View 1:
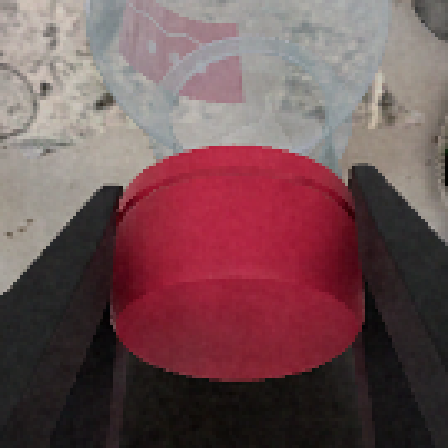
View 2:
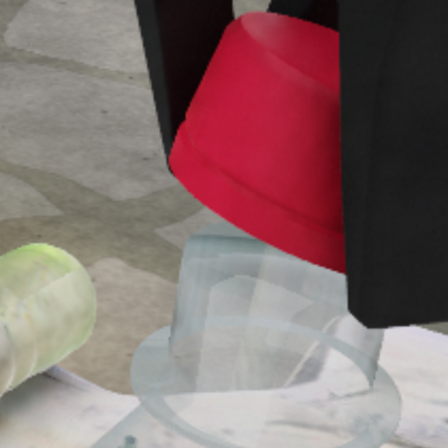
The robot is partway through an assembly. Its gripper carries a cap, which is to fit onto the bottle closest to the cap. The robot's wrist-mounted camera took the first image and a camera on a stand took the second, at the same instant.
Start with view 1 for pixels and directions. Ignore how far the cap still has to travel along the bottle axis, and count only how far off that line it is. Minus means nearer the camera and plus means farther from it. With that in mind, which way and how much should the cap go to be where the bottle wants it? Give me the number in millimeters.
+2.9 mm
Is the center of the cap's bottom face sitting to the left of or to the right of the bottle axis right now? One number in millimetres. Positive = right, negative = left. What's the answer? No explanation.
-3.0
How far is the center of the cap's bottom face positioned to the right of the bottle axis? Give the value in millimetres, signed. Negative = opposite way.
-3.0
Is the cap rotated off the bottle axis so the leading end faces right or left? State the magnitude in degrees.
4° right
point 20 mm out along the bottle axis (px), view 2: (319, 108)
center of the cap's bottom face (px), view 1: (237, 217)
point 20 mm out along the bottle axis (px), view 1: (267, 289)
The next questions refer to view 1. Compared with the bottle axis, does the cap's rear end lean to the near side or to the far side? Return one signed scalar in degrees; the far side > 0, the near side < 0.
+15
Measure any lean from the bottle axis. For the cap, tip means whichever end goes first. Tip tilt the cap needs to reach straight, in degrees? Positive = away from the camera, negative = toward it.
+15°
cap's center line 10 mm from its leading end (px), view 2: (334, 133)
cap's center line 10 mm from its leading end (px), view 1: (237, 281)
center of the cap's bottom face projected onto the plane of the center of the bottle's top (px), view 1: (234, 177)
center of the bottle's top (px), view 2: (289, 265)
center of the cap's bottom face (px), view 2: (298, 211)
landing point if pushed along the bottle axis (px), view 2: (285, 281)
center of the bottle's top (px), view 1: (256, 190)
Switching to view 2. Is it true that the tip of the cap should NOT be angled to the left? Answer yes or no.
yes
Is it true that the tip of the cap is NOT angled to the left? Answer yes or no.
no
